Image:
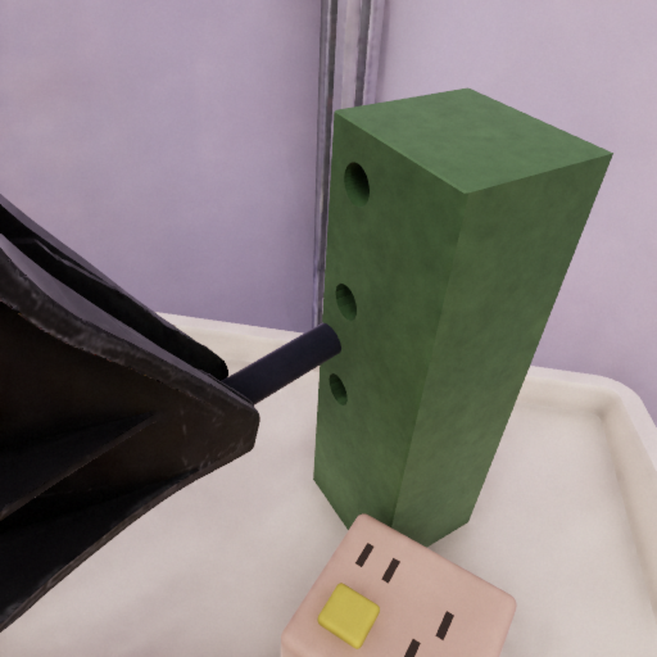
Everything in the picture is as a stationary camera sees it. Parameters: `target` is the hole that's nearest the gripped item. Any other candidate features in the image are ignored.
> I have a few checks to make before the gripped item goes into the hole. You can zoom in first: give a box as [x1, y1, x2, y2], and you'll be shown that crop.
[200, 180, 450, 430]
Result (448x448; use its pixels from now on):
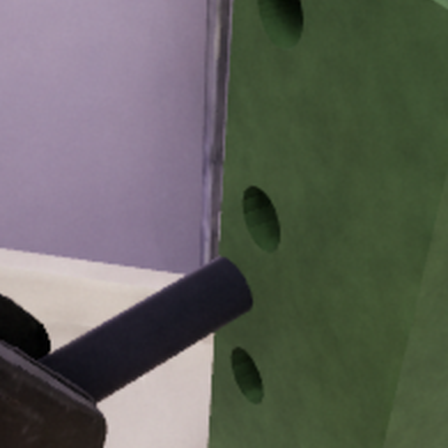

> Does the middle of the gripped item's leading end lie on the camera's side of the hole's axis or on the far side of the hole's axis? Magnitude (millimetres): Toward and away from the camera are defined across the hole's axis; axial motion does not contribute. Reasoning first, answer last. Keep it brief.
Leading end at (233, 284), hole at (260, 219)
Gap along the axis ≈ 10.5 mm
Pushed straight in, it lands at (288, 263)
Its miss has a component of 11.3 px towards the camera
Scale that way ≈ 2.89 px/mm
Offset = 11.3 / 2.89 = 3.9 mm
=> camera's side, 3.9 mm

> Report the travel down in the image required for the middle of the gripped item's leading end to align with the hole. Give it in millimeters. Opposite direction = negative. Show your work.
Leading end at (233, 284), hole at (260, 219)
Gap along the axis ≈ 10.5 mm
Pushed straight in, it lands at (288, 263)
Its miss has a component of 50.7 px down in the image
Scale that way ≈ 6.13 px/mm
Offset = 50.7 / 6.13 = 8.3 mm
=> -8.3

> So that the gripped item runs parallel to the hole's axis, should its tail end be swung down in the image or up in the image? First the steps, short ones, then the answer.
Leading end at (233, 284)
20 mm back along its center line: (127, 346)
If it were straight, that would be at (118, 326)
The difference has a component of 22.2 px down in the image
At about 6.72 px/mm, that's 22.2 / 6.72 = 3.3 mm
Its tail end leans asin(3.3 / 20) = 9° that way, so its leading end points up in the image
=> up

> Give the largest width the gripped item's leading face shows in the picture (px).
62 px

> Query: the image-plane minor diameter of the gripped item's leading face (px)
25 px

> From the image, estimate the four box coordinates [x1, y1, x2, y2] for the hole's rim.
[242, 186, 280, 252]

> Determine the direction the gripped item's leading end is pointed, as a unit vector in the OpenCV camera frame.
[0.79, -0.46, 0.41]

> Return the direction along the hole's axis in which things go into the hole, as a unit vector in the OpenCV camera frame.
[0.85, -0.31, 0.43]

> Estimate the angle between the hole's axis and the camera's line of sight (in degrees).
62°

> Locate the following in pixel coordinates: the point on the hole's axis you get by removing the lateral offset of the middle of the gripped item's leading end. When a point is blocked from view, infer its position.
(205, 238)
